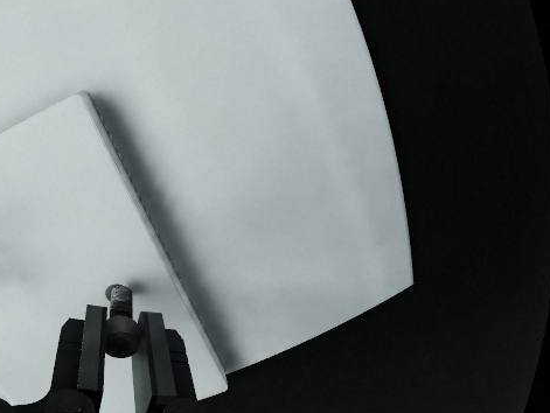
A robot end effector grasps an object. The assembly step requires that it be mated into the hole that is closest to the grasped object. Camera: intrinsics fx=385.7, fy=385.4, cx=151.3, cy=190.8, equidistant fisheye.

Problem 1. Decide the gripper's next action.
Tilt the object's back end 5 degrees closer to the camera, pivoting on its leading end. Shift the object 1.9 mm left and 3.5 mm farther from the camera. Then slide it straight in.
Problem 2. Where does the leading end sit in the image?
[121, 293]
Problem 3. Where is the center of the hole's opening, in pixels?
[116, 294]
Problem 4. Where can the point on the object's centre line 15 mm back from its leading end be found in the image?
[121, 319]
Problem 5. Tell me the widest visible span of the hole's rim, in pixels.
23
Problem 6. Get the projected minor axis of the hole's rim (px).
19
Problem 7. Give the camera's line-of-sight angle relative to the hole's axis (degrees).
33
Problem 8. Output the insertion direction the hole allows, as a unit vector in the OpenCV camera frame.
[-0.03, -0.30, 0.95]
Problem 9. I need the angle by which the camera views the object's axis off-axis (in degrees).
38
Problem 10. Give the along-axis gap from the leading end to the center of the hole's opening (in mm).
4.6
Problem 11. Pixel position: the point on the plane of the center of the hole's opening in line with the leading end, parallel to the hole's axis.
[122, 286]
